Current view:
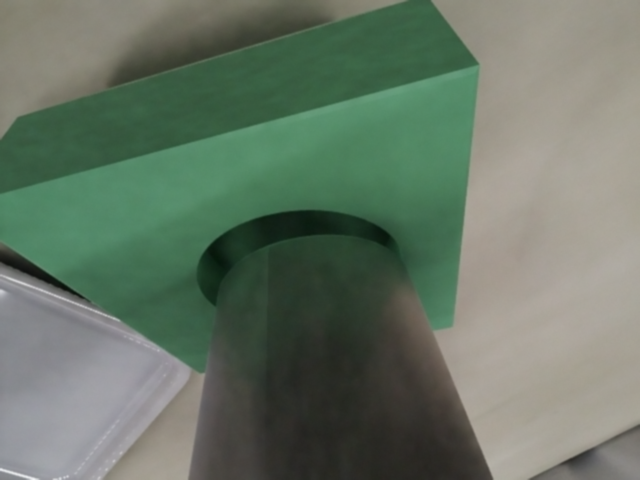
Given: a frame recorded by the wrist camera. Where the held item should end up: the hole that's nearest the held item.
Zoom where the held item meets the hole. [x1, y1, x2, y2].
[70, 110, 440, 480]
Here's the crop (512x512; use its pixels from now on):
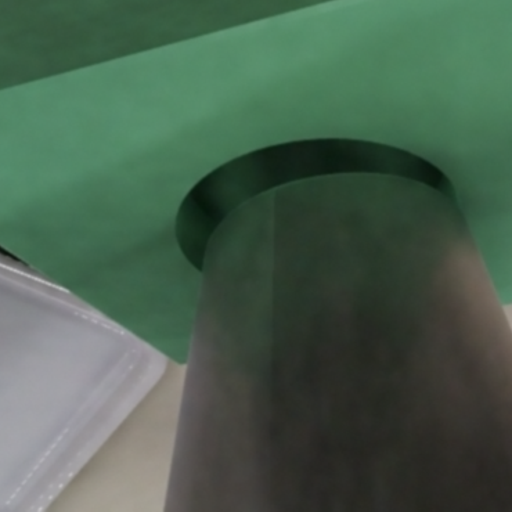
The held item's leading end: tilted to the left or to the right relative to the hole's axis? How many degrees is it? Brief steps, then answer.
Leading end at [338, 245]
30 mm back along its center line: [352, 372]
If it were straight, that would be at [350, 370]
The difference has a component of 2.9 px to the right
At about 4.88 px/mm, that's 2.9 / 4.88 = 0.6 mm
Its rear end leans asin(0.6 / 30) = 1° that way, so its leading end points to the left
Answer: Left, 1°
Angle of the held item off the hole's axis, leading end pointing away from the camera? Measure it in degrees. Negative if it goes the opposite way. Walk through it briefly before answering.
Leading end at [338, 245]
30 mm back along its center line: [352, 372]
If it were straight, that would be at [350, 370]
The difference has a component of 2.2 px further from the camera
At about 1.66 px/mm, that's 2.2 / 1.66 = 1.3 mm
Its rear end leans asin(1.3 / 30) = 2° that way, so its leading end points nearer to the camera
Answer: -2
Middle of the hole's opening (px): [321, 236]
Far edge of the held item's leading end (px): [341, 296]
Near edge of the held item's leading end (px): [333, 169]
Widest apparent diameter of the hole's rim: 287 px
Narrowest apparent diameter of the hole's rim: 160 px
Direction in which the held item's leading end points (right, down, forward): [-0.11, -0.80, 0.59]
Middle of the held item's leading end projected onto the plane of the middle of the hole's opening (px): [337, 234]
